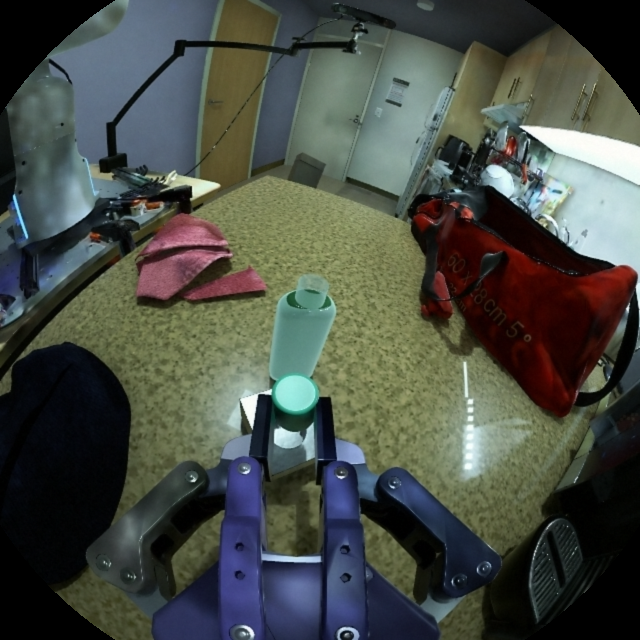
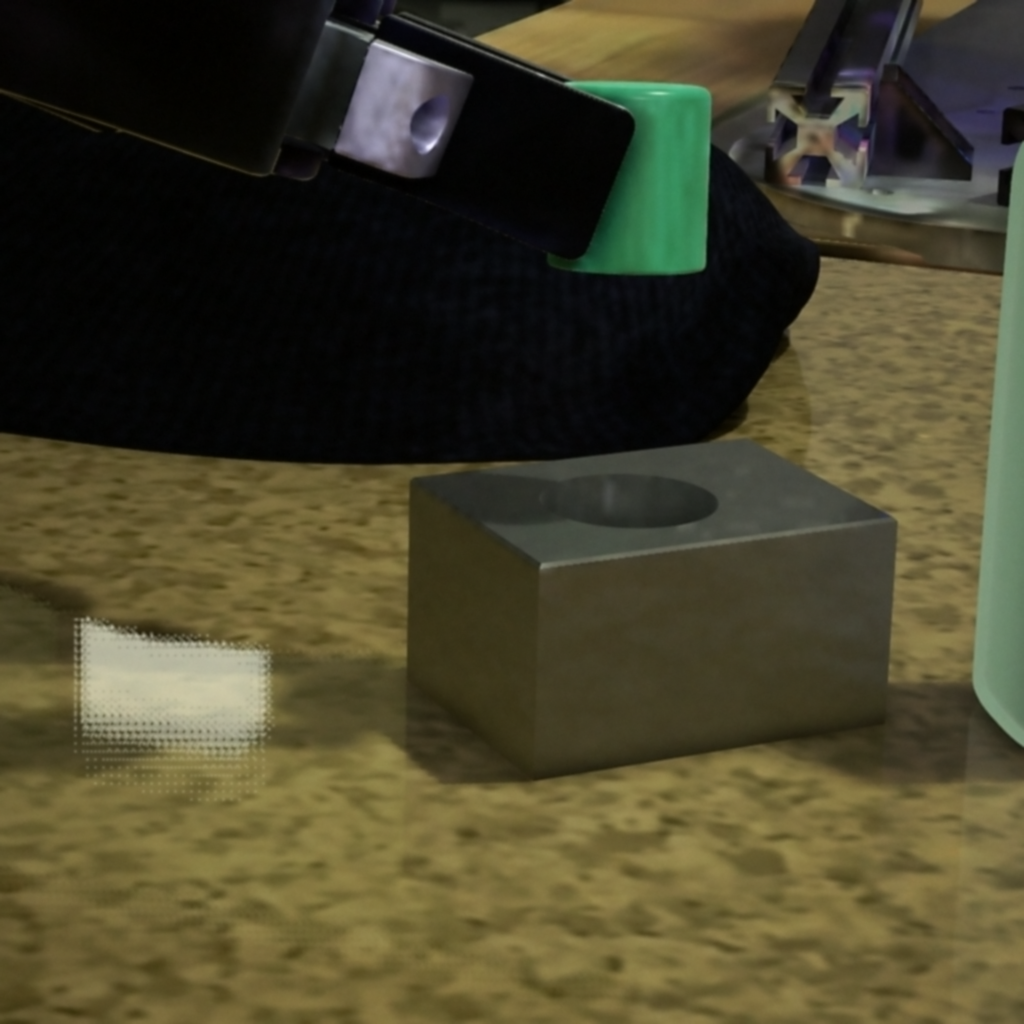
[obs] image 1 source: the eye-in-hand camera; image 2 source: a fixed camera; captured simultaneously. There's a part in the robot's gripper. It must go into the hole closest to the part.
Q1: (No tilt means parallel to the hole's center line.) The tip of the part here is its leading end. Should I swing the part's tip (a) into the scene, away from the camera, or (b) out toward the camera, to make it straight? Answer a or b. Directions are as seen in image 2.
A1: a
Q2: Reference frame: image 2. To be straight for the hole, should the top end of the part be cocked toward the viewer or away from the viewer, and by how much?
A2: Toward the viewer, 8°
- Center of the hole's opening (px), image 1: (287, 429)
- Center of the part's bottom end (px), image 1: (294, 413)
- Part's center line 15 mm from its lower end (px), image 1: (294, 401)
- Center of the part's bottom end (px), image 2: (626, 267)
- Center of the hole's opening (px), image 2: (629, 500)
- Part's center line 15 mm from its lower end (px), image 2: (629, 160)
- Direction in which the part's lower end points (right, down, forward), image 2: [-0.03, 0.99, 0.17]
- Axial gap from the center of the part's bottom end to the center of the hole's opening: 35 mm
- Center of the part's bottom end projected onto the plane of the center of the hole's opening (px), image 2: (618, 500)
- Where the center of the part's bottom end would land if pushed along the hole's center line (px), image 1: (287, 432)
